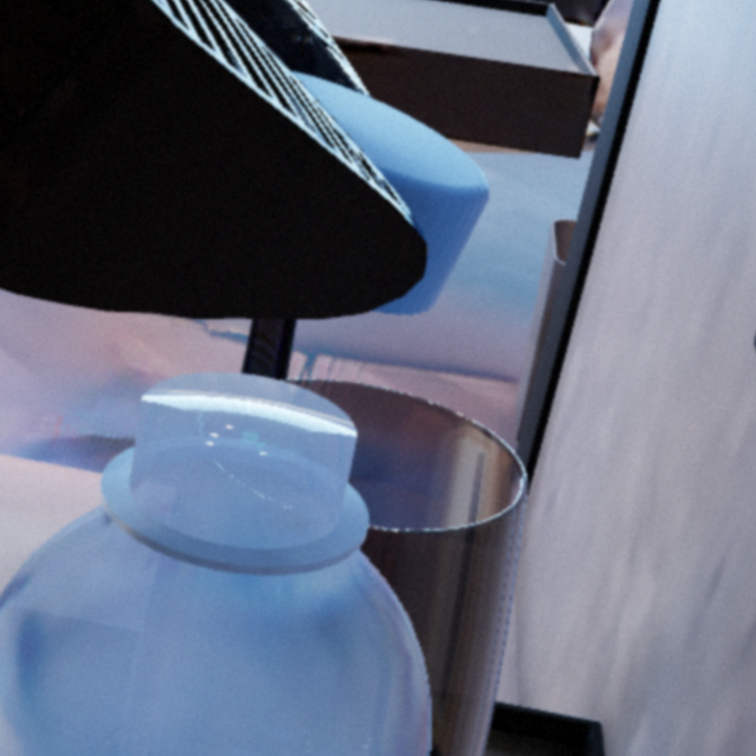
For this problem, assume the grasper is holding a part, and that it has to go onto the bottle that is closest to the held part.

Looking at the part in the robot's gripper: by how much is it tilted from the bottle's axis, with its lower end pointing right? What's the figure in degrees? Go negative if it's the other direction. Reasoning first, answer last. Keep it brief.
Lower end at [308, 244]
10 mm back along its center line: [346, 159]
If it were straight, that would be at [324, 154]
The difference has a component of 22.8 px right
At about 9.54 px/mm, that's 22.8 / 9.54 = 2.4 mm
Its top leans asin(2.4 / 10) = 14° that way, so its lower end points left
Final answer: -14
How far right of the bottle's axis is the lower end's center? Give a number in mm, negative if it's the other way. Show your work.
Lower end at [308, 244], bottle at [248, 418]
Gap along the axis ≈ 22.6 mm
Pushed straight on, it lands at [273, 431]
Its miss has a component of 26.9 px right
Scale that way ≈ 8.73 px/mm
Offset = 26.9 / 8.73 = 3.1 mm
Final answer: +3.1
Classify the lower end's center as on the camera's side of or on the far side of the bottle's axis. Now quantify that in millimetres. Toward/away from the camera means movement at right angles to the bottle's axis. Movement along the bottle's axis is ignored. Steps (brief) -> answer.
Lower end at [308, 244], bottle at [248, 418]
Gap along the axis ≈ 22.6 mm
Pushed straight on, it lands at [273, 431]
Its miss has a component of 8.8 px towards the camera
Scale that way ≈ 3.69 px/mm
Offset = 8.8 / 3.69 = 2.4 mm
Final answer: 2.4 mm to the camera's side
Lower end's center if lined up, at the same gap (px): [281, 232]
